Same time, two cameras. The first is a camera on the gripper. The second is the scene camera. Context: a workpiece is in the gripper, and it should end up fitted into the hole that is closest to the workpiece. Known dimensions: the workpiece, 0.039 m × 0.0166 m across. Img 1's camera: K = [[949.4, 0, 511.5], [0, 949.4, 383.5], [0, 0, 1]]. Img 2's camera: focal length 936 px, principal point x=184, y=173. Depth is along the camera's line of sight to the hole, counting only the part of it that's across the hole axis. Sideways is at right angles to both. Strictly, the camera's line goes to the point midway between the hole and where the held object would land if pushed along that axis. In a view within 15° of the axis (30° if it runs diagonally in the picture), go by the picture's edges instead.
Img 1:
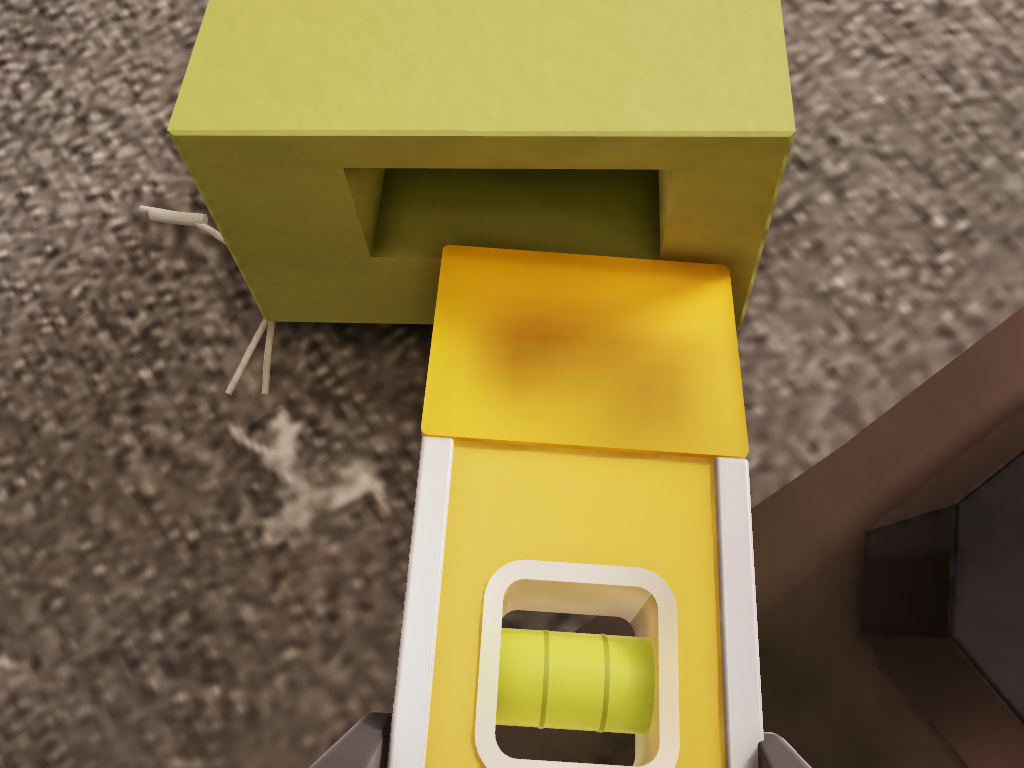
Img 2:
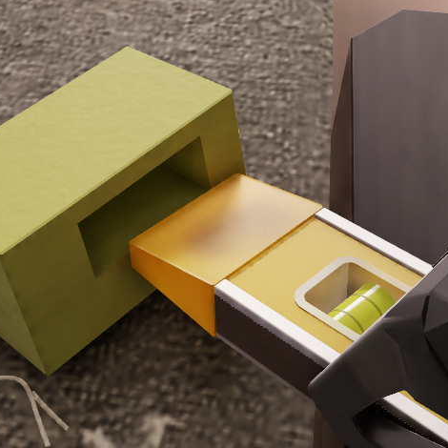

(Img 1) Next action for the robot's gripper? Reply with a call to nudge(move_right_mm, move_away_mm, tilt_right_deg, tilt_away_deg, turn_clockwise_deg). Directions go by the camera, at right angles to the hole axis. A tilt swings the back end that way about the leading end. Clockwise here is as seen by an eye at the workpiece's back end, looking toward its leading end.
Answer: nudge(-10.3, -10.0, 0, -3, -6)
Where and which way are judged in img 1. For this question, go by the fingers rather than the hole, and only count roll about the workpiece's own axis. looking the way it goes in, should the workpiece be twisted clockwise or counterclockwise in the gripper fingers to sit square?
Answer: counterclockwise
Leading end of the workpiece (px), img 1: x=583, y=269
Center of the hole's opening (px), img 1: x=509, y=216
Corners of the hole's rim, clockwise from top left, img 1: x=343, y=167, x=672, y=169, x=660, y=260, x=370, y=256
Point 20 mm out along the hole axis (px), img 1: x=499, y=346
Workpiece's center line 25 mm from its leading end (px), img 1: x=578, y=434
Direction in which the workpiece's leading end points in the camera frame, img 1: [0.06, -0.90, 0.44]
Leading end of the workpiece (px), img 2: x=185, y=217
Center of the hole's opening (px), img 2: x=148, y=205
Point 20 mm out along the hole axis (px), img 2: x=204, y=237
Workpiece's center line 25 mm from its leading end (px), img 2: x=255, y=261
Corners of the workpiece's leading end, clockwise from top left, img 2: x=127, y=241, x=236, y=171, x=237, y=195, x=130, y=265
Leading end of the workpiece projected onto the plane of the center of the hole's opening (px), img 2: x=183, y=216
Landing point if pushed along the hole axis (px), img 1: x=583, y=266
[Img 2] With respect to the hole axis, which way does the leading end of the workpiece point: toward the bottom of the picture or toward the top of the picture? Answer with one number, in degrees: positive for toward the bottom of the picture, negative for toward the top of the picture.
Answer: -2
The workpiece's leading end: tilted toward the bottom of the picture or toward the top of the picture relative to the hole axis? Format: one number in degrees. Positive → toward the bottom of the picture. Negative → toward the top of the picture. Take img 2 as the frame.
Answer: -2
